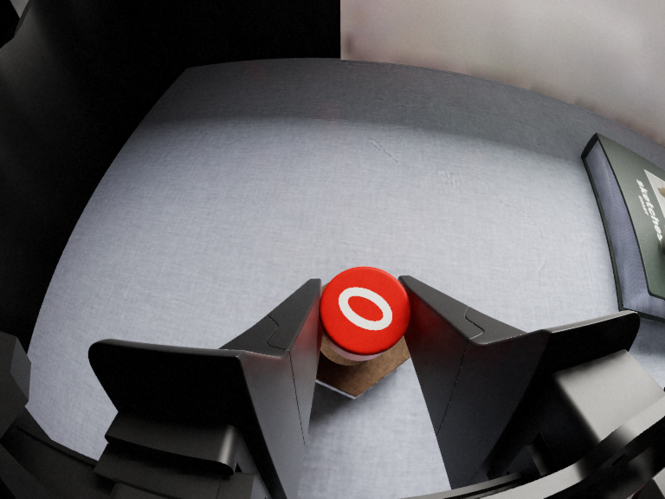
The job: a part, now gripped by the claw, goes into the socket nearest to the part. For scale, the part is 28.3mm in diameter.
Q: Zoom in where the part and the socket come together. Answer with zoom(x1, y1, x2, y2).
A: zoom(300, 250, 440, 390)
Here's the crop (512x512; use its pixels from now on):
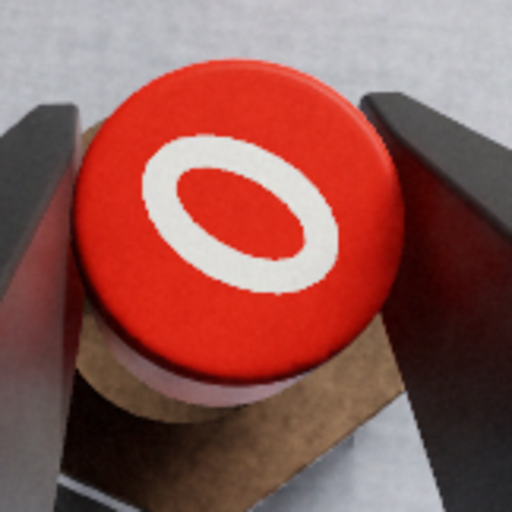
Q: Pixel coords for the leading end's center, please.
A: (219, 275)
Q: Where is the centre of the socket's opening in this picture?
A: (182, 298)
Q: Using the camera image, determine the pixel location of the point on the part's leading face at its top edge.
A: (215, 149)
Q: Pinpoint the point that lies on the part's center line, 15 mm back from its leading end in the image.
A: (228, 248)
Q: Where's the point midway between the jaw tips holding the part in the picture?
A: (202, 149)
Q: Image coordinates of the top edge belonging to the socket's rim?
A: (179, 180)
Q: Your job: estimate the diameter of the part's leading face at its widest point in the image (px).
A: 262
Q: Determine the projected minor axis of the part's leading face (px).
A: 256
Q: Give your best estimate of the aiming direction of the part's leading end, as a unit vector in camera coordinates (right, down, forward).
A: [0.03, 0.41, 0.91]
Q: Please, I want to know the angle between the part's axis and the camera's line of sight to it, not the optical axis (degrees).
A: 11
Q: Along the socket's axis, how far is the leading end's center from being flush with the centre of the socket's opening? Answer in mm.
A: Can't tell exactly from nearly end-on: roughly 2 to 16 mm. A side view would help.
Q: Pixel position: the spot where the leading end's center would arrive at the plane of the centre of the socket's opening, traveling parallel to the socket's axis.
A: (213, 302)
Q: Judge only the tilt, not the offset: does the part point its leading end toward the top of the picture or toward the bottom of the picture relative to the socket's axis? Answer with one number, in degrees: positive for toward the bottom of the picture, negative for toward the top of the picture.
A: -6
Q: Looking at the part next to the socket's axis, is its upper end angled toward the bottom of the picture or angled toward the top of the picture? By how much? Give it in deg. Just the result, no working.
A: 6° down
